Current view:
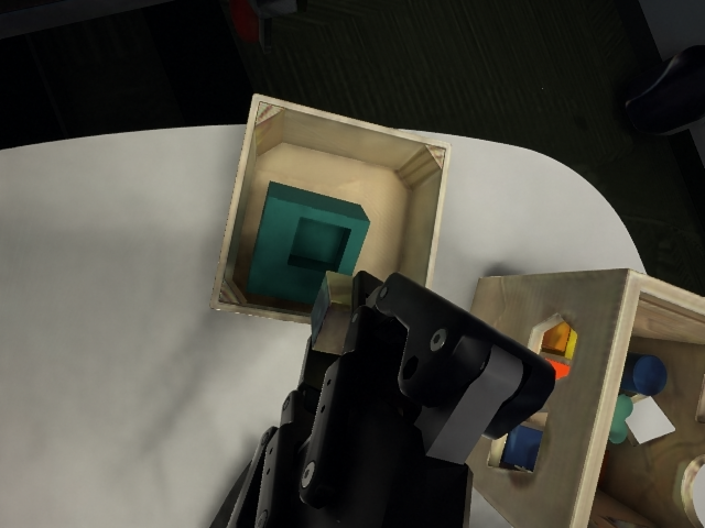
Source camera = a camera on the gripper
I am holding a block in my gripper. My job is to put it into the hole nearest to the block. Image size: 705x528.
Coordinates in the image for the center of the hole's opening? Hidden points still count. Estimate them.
[319, 247]

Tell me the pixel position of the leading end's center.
[344, 299]

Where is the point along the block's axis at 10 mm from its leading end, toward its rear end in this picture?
[346, 310]

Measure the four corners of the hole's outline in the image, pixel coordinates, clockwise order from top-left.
[299, 216], [351, 229], [336, 275], [286, 264]

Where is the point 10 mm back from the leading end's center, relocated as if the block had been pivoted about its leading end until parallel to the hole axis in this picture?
[347, 309]

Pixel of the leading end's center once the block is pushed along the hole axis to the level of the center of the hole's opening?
[334, 261]

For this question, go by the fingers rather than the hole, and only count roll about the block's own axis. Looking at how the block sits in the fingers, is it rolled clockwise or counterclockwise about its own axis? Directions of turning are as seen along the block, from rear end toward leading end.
Counterclockwise

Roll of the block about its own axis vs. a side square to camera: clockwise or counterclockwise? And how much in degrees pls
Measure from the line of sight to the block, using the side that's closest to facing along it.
29° clockwise

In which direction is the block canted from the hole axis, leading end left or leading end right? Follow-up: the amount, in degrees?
2° right

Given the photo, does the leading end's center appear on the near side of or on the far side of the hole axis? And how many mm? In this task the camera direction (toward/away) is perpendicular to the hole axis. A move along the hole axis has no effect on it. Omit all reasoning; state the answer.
12 mm to the far side

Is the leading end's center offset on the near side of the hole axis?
No

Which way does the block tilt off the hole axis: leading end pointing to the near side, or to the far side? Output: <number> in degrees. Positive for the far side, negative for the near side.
-2

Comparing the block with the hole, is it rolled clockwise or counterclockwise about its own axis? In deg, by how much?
2° clockwise
